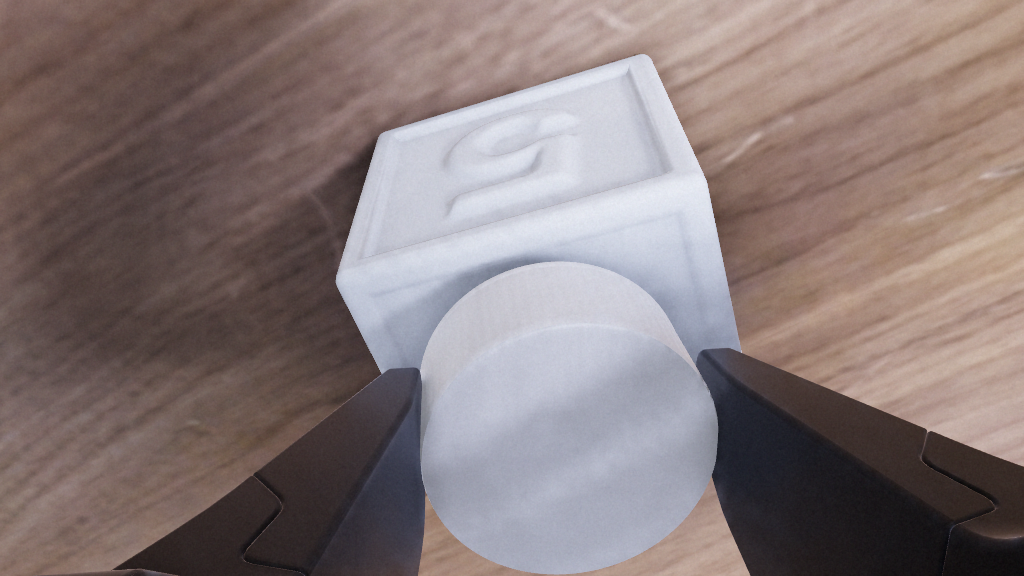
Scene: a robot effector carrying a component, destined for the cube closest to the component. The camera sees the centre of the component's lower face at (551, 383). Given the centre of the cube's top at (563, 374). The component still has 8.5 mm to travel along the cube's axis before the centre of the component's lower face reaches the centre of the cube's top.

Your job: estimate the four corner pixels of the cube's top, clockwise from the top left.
(328, 278), (707, 173), (764, 456), (455, 525)
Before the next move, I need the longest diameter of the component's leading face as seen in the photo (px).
264 px
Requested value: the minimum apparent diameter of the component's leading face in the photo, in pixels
227 px
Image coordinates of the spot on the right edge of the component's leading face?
(681, 366)
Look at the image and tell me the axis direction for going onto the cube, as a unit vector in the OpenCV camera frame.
[-0.01, -0.55, 0.84]
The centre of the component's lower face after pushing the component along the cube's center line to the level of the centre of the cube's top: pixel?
(549, 346)
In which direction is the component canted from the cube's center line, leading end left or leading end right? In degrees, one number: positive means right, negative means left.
-6
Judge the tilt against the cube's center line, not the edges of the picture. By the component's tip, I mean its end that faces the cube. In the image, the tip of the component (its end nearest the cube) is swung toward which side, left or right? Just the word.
left
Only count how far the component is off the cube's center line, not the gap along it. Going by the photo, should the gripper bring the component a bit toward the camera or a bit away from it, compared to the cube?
A bit away from the camera, 6 mm.
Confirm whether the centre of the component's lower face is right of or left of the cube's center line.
Left
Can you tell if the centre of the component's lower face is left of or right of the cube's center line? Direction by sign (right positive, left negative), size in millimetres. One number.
-2
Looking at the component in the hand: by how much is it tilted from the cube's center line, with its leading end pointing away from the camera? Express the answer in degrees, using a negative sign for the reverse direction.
9
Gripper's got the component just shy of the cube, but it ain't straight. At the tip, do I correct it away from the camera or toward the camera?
Toward
